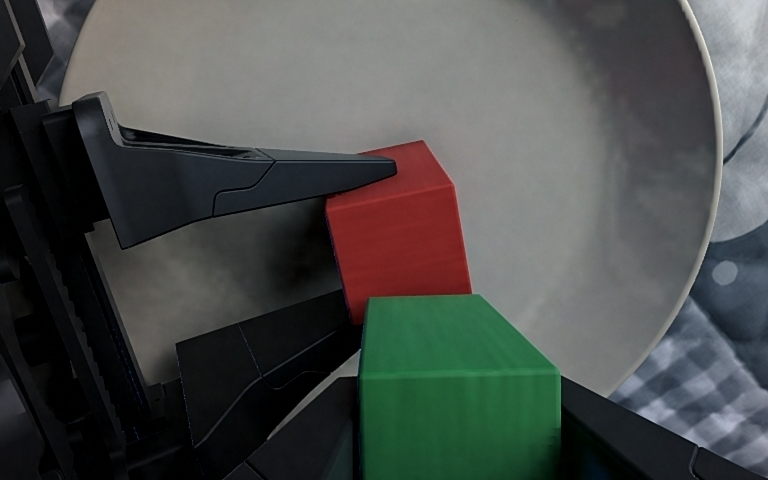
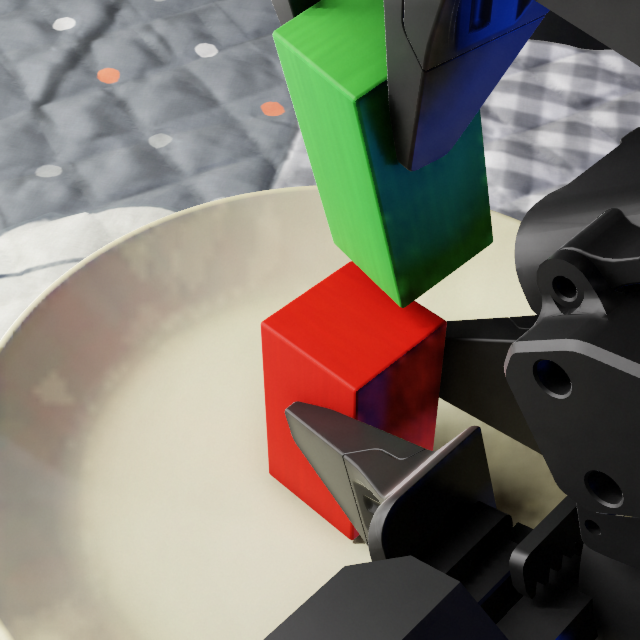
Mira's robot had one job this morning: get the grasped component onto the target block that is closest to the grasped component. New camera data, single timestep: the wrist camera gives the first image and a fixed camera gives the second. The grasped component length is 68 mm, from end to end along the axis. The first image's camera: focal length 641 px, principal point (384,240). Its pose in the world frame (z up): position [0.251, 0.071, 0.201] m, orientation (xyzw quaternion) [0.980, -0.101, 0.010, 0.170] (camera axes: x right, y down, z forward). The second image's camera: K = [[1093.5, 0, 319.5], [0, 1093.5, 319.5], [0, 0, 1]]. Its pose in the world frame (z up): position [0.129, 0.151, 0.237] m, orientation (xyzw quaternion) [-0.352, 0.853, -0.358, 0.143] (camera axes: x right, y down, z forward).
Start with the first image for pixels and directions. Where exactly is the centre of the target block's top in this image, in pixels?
(401,257)
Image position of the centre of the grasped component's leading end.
(425,352)
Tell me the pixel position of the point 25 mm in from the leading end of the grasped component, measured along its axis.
(434,382)
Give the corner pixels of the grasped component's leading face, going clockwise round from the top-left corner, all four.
(366,296), (481,293), (483,408), (369,411)
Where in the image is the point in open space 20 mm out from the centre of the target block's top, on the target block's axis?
(408,290)
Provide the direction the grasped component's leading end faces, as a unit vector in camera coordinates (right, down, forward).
[-0.01, -0.07, 1.00]
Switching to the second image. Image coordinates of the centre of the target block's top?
(353,320)
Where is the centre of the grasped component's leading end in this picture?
(412,243)
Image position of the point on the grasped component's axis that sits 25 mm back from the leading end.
(398,174)
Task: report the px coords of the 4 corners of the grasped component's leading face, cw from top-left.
(332,243), (421,180), (495,242), (402,311)
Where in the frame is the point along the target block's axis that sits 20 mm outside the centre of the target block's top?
(356,257)
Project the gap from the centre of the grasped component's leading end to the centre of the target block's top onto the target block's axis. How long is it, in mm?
11 mm
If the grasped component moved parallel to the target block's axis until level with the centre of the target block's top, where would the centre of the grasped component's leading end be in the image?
(409,275)
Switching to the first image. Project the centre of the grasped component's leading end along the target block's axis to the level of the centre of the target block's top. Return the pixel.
(420,332)
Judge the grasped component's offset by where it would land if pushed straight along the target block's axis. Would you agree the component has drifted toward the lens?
No
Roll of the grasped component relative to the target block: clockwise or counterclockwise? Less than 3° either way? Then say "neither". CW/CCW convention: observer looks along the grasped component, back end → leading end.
clockwise
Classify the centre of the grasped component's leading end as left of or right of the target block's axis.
right
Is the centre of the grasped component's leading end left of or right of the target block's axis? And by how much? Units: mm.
1 mm right
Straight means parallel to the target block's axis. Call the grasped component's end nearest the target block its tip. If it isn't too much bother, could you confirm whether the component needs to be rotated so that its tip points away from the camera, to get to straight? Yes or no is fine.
No
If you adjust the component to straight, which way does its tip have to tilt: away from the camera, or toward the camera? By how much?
Toward the camera, 16 degrees
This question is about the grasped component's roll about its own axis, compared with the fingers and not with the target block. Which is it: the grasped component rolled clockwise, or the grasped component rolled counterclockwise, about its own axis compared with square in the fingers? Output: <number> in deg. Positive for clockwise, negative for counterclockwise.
1
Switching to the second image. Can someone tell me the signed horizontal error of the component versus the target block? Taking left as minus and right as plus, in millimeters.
+13 mm
